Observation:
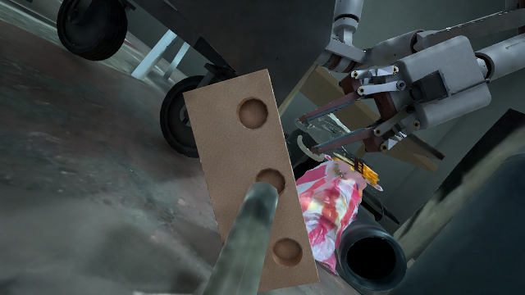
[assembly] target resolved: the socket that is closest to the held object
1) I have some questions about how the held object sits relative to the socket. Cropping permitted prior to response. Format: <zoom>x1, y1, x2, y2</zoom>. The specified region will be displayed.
<zoom>150, 95, 350, 295</zoom>
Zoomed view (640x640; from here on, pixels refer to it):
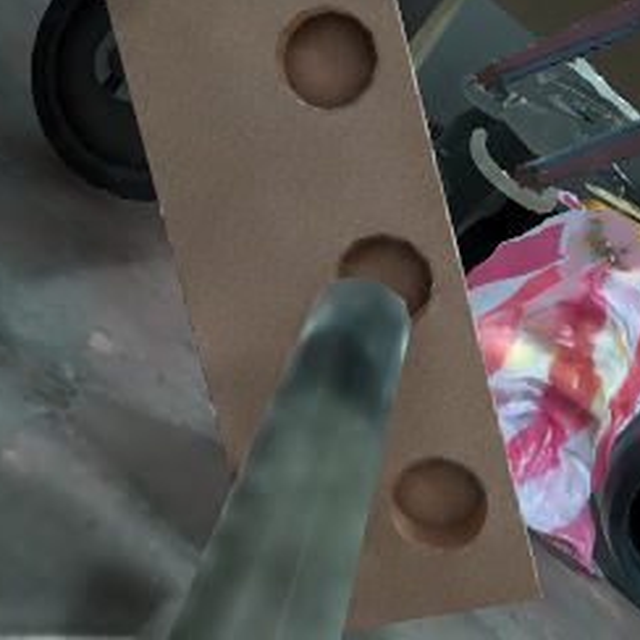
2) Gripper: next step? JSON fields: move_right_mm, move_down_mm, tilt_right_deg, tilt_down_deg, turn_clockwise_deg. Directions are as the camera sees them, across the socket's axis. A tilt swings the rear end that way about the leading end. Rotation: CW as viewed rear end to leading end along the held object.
{"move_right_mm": 2.7, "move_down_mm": -0.7, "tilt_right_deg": 8, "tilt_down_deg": -24, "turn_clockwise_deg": 0}
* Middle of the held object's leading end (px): (363, 314)
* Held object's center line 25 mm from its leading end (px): (340, 377)
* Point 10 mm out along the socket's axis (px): (379, 292)
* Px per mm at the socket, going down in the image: 3.0
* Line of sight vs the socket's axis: 14°
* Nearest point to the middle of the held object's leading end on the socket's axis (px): (373, 311)
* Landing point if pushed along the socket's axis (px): (373, 286)
